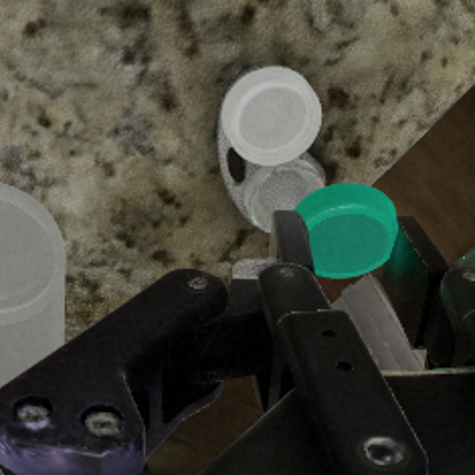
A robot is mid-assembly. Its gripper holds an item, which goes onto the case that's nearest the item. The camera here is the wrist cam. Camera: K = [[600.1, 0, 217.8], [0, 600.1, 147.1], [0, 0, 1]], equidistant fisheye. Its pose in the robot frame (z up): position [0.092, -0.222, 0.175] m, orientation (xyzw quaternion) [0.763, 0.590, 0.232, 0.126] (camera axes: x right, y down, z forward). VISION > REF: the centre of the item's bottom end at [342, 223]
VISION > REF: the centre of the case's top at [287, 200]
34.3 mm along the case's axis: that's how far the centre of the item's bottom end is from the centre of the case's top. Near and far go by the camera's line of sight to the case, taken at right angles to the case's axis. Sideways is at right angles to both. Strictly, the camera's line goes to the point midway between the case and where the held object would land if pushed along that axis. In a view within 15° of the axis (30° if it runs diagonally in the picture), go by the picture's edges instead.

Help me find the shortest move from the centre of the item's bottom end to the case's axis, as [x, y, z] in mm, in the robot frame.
[12.5, -7.4, 0.0]

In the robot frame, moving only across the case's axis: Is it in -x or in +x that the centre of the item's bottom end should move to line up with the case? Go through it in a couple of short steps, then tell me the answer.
Move right ≈ -11.0 mm, along [-0.31, 0.95, 0.00]
Move away from the camera ≈ 9.6 mm, along [0.95, 0.31, 0.00]
x: -11.0 × -0.31 + 9.6 × 0.95 = 12.5 mm
Answer: +x

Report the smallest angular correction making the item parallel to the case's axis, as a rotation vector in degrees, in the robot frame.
[-16, -7, 0]

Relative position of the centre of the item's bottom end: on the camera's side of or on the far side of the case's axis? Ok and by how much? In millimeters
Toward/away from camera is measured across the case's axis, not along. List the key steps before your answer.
Leading end at [342, 223], case at [287, 200]
Gap along the axis ≈ 34.3 mm
Pushed straight on, it lands at [303, 164]
Its miss has a component of 22.7 px towards the camera
Scale that way ≈ 2.37 px/mm
Offset = 22.7 / 2.37 = 9.6 mm
Answer: camera's side, 9.6 mm

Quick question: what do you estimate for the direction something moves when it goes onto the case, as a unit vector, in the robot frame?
[0.00, 0.00, -1.00]

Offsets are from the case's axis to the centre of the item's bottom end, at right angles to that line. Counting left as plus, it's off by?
-11.0 mm

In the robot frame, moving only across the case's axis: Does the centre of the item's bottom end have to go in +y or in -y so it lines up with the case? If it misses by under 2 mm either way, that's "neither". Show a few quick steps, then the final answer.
Move right ≈ -11.0 mm, along [-0.31, 0.95, 0.00]
Move away from the camera ≈ 9.6 mm, along [0.95, 0.31, 0.00]
y: -11.0 × 0.95 + 9.6 × 0.31 = -7.5 mm
Answer: -y

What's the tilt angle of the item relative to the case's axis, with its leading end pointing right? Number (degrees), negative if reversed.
17

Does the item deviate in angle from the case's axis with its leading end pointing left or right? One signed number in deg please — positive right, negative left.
17

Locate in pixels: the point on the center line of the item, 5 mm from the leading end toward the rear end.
[344, 235]

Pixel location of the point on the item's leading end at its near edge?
[321, 187]

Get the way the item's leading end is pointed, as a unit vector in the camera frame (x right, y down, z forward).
[0.04, -0.62, 0.79]

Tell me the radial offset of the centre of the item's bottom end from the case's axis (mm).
14.6 mm
